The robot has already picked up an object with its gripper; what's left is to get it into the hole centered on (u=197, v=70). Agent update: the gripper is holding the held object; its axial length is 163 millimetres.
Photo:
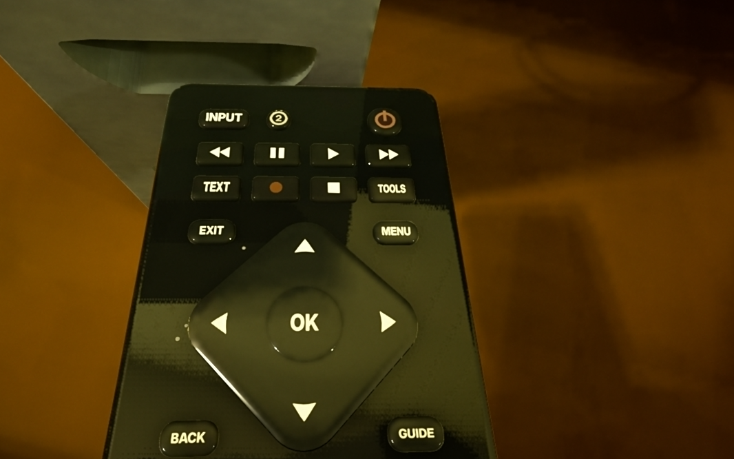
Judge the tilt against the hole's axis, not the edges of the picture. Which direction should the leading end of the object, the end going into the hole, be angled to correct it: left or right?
left
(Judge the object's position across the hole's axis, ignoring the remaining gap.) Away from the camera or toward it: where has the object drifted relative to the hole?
Toward it
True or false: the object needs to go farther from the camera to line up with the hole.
True
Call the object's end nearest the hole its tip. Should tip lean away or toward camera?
toward
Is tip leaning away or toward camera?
away
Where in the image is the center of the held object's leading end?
[304, 114]
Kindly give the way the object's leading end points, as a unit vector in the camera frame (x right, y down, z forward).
[-0.02, -0.86, 0.51]
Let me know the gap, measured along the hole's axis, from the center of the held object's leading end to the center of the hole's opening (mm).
13.8 mm
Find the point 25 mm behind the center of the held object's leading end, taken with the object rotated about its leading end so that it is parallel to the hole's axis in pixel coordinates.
[304, 221]
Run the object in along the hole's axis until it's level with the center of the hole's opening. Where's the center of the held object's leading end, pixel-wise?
[304, 61]
